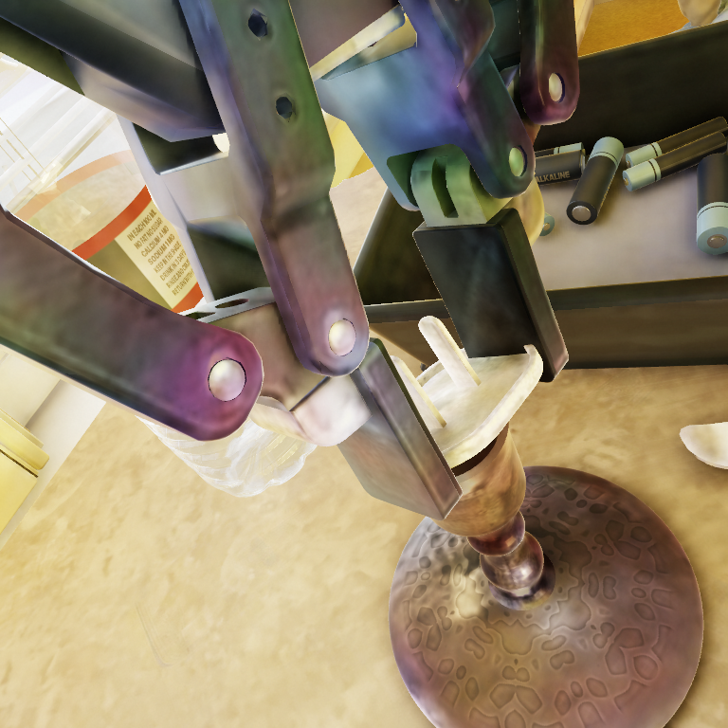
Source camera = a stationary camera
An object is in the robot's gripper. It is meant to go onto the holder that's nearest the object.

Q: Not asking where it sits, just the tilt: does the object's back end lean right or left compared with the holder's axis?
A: Left

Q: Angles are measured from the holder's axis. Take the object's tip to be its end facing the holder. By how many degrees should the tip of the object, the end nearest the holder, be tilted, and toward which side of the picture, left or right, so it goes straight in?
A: 6.7° to the left

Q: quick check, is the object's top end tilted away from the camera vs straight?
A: yes

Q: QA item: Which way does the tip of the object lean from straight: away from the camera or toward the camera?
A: The tip leans 22.5° toward the camera.

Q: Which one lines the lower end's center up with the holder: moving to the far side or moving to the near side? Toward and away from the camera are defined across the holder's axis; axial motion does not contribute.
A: Far side

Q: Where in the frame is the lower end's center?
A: (456, 410)

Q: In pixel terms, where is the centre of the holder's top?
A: (442, 429)

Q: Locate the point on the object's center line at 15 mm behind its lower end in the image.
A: (417, 353)

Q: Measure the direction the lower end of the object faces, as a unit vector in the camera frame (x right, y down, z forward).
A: [0.55, 0.77, 0.31]

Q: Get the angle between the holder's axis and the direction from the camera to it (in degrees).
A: 40.2°

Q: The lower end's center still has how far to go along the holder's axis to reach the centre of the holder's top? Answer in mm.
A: 8.7 mm

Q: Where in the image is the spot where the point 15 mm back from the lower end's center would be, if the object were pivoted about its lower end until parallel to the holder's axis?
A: (433, 363)

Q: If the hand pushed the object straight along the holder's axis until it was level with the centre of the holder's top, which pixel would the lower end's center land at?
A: (467, 434)
